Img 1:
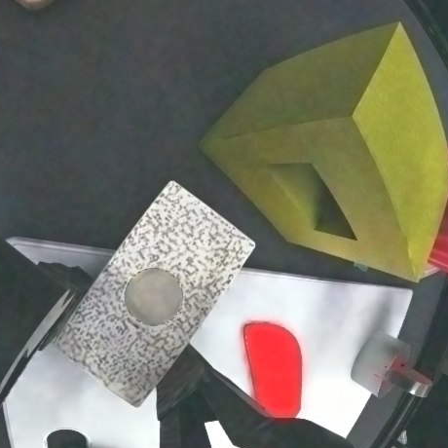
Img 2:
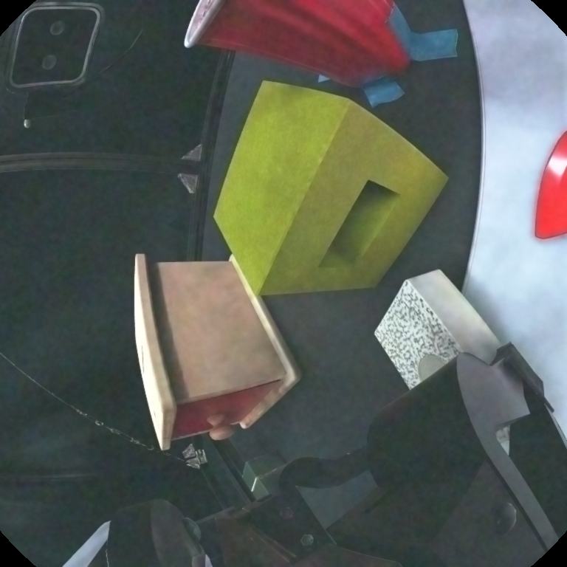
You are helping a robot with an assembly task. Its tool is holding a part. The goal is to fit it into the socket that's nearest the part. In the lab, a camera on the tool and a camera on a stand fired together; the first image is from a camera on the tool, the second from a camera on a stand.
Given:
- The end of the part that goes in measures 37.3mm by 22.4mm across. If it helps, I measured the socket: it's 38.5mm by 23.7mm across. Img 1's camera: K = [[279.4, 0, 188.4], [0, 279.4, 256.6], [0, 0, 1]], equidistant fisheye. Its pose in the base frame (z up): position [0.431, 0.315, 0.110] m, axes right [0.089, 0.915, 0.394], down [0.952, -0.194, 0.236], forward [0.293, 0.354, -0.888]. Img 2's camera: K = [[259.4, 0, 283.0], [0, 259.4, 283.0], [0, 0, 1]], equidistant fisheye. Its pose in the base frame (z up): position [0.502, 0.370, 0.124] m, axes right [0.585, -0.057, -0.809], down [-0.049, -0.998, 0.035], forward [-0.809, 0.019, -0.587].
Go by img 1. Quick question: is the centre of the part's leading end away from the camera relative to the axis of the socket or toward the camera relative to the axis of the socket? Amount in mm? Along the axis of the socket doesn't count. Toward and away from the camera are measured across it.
away, 11 mm
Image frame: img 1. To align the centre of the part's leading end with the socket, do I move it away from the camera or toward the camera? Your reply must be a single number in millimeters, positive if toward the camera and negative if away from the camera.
11
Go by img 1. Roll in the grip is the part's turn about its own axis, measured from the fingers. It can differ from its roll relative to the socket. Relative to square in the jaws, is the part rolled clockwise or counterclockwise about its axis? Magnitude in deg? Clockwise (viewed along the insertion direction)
counterclockwise, 10°
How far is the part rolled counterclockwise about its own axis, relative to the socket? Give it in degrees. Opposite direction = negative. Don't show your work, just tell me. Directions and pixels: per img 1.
19
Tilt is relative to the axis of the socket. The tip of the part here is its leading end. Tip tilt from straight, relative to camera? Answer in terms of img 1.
4° away from the camera.
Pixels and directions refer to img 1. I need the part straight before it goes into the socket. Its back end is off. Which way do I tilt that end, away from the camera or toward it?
Away from the camera.
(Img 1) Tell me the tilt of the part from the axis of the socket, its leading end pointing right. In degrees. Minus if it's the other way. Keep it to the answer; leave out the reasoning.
-2
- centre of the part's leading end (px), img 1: (207, 216)
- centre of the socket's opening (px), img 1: (313, 202)
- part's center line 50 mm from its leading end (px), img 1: (129, 328)
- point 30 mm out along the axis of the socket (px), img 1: (267, 272)
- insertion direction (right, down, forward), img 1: [0.59, -0.80, 0.05]
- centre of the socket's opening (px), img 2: (361, 229)
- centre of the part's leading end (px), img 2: (405, 302)
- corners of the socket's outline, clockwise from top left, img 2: (367, 179), (401, 195), (355, 268), (317, 267)
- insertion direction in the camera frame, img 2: [-0.45, -0.68, 0.58]
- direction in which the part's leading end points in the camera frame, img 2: [-0.38, -0.69, 0.62]
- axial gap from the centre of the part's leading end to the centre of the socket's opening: 25 mm
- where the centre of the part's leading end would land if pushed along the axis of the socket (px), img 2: (372, 266)
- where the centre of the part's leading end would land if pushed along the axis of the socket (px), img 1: (243, 168)
